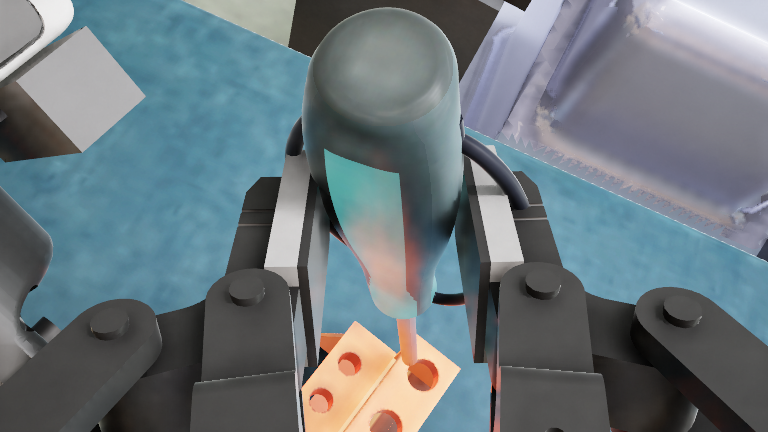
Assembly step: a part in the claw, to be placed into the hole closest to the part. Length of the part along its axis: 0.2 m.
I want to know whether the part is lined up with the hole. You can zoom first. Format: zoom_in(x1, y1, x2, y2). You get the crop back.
zoom_in(340, 310, 450, 420)
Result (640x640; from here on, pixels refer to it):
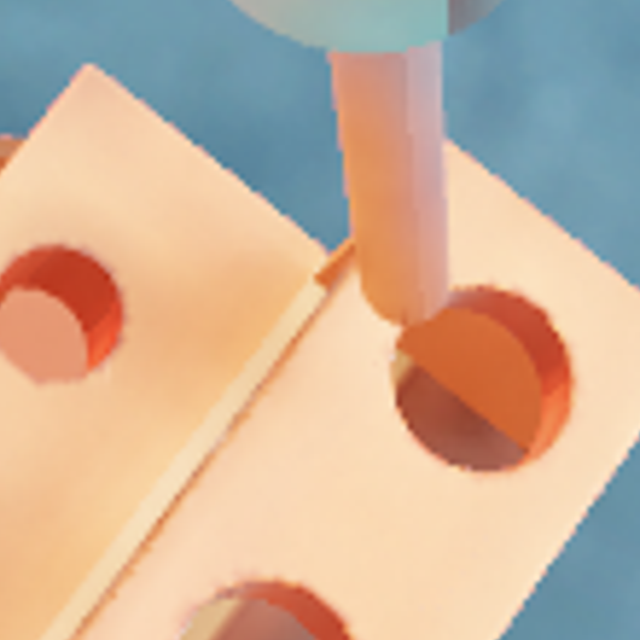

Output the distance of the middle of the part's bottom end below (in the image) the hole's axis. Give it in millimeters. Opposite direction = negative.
-1.9

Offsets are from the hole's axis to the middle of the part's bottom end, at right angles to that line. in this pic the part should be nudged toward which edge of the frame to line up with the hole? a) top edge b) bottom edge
b

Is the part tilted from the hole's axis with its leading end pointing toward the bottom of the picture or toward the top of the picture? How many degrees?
Down, 1 deg

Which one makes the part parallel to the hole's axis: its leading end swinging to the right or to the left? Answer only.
Left

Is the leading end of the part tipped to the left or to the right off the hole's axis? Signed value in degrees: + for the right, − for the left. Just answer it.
15

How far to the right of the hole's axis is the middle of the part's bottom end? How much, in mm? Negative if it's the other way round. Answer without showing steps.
-8.0

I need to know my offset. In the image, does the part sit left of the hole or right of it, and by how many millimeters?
Left of it, 8.0 mm

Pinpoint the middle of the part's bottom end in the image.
[408, 310]

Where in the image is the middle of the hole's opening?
[482, 377]

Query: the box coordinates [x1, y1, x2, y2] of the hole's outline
[393, 286, 571, 470]

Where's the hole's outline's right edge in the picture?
[572, 381]

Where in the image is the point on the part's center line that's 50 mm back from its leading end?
[390, 111]

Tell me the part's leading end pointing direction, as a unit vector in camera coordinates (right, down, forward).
[0.05, 0.39, 0.92]

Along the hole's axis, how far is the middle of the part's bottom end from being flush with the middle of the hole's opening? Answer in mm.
11.4 mm

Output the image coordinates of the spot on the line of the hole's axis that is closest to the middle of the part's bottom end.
[526, 344]

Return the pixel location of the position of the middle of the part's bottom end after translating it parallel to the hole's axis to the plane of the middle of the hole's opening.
[367, 345]

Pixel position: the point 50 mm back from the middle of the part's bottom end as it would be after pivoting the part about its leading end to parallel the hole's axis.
[624, 124]
